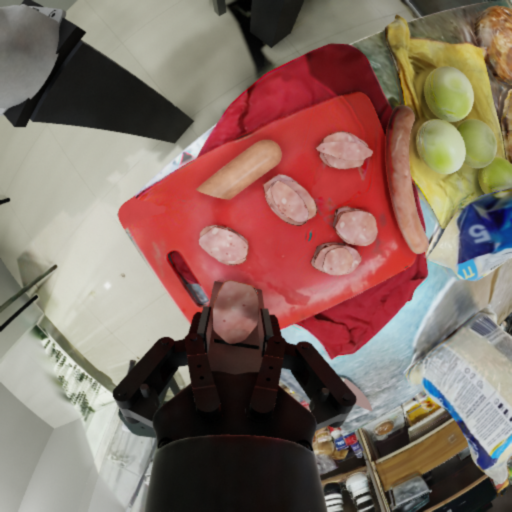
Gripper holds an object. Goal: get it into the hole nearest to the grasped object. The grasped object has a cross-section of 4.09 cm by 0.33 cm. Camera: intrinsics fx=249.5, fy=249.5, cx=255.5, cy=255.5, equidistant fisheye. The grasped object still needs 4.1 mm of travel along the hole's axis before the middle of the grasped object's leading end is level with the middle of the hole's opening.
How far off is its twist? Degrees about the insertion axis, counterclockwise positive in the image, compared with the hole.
+20

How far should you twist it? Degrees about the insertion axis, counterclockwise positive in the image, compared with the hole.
-20

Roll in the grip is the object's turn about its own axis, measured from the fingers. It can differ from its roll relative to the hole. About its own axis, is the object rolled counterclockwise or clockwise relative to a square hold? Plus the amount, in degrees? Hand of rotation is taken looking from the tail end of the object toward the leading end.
Counterclockwise, 19°

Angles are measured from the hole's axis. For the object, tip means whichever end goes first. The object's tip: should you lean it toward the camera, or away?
toward

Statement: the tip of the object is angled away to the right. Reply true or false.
true

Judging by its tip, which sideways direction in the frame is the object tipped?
Right
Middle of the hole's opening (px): [236, 344]
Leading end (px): [237, 342]
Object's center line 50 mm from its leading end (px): [235, 295]
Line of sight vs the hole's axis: 49°
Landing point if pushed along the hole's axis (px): [236, 345]
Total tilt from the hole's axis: 13°
